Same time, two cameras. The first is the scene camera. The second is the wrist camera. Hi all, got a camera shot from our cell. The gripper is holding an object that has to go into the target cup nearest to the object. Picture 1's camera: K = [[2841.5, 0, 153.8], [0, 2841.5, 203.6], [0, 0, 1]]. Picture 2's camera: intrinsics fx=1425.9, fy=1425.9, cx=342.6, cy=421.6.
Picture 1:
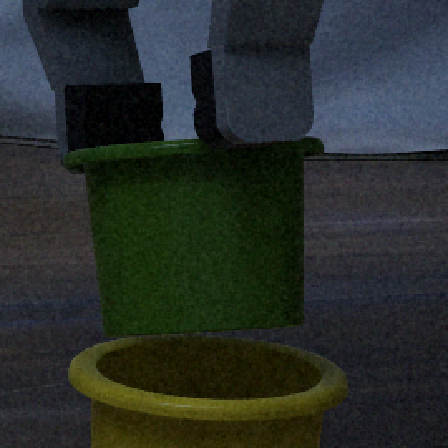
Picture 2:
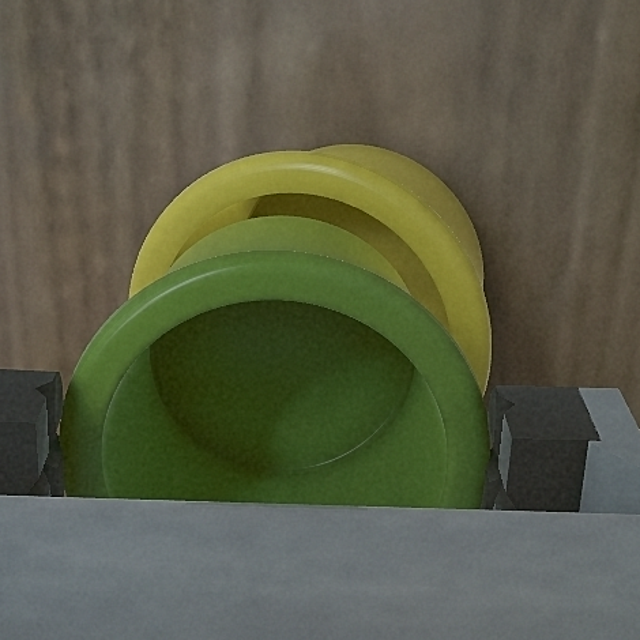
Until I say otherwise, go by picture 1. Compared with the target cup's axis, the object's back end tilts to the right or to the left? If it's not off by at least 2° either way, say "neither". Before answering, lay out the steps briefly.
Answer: Leading end at (203, 331)
30 mm back along its center line: (194, 178)
If it were straight, that would be at (211, 180)
The difference has a component of 17.2 px to the left
At about 5.13 px/mm, that's 17.2 / 5.13 = 3.4 mm
Its back end leans asin(3.4 / 30) = 7° that way, so its leading end points to the right
=> left

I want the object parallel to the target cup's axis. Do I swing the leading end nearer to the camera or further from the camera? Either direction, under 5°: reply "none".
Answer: further

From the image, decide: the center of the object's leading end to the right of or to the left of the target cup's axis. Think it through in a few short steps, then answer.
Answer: Leading end at (203, 331), target cup at (209, 367)
Gap along the axis ≈ 7.7 mm
Pushed straight in, it lands at (201, 368)
Its miss has a component of 7.2 px to the left
Scale that way ≈ 5.09 px/mm
Offset = 7.2 / 5.09 = 1.4 mm
=> left

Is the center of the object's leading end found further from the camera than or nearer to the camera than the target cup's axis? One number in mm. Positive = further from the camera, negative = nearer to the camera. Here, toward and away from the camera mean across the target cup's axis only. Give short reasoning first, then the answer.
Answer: Picture 1: leading end at (203, 331), target cup at (209, 367)
Picture 2: leading end at (283, 349), target cup at (301, 342)
Let g be the gap along the axis, d the offset away from picture 1's camera, and s the offset to the right in picture 1
s ≈ -1.4 mm
In picture 1 it looks 7.1 mm out along the axis: 0.97 g + 0.26 d = 7.1
In picture 2 it looks -1.4 mm across the axis (right is positive): 0.99 d + 0.11 s = -1.4
Solving: g = 7.7 mm, d = -1.3 mm
=> -1.3

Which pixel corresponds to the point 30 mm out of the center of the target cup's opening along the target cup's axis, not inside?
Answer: (217, 218)

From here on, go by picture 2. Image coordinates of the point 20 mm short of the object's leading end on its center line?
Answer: (278, 407)

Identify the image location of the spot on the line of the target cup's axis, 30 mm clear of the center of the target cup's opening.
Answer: (237, 424)

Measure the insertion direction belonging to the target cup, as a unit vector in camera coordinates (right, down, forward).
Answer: [0.25, -0.40, 0.89]

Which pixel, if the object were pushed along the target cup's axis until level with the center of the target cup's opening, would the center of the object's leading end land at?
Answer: (298, 330)

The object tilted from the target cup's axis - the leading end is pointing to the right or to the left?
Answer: left
